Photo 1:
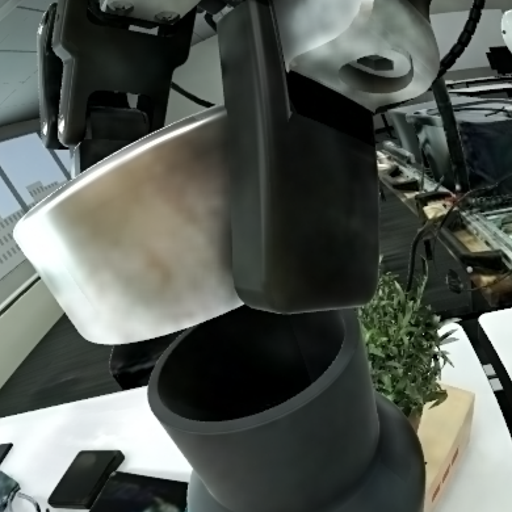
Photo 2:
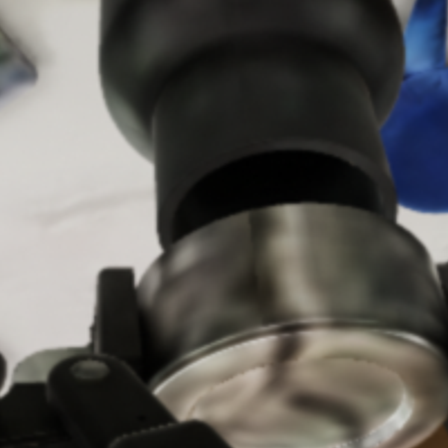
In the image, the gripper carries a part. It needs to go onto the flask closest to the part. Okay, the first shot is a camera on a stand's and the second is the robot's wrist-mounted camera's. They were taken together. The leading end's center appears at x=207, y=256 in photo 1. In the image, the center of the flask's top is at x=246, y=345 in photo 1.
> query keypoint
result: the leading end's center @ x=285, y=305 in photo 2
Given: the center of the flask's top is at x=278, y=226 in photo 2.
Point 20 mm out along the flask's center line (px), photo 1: x=205, y=262
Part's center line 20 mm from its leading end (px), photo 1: x=157, y=163
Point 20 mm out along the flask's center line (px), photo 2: x=291, y=310
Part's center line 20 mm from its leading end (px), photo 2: x=298, y=401
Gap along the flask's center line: 20.3 mm
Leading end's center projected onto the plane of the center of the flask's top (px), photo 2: x=272, y=220
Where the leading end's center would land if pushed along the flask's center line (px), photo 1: x=247, y=339

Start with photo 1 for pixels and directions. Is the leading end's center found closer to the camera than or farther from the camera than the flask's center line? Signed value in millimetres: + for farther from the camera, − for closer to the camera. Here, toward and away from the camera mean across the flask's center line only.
+2.3

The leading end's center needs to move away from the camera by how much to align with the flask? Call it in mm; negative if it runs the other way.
-2.3

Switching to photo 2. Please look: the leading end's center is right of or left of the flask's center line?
Left

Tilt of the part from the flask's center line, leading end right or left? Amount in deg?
Left, 0.3°

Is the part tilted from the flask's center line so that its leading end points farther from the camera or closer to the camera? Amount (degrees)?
Farther, 0.7°
